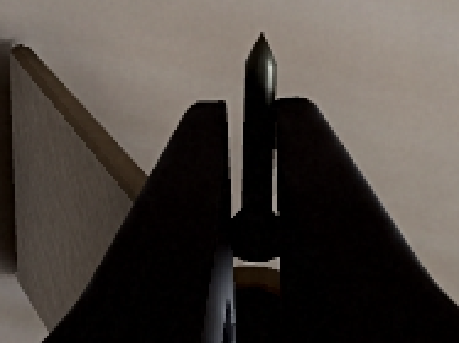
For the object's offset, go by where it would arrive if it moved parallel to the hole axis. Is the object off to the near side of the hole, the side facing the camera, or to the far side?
far

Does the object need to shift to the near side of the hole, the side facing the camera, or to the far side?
near
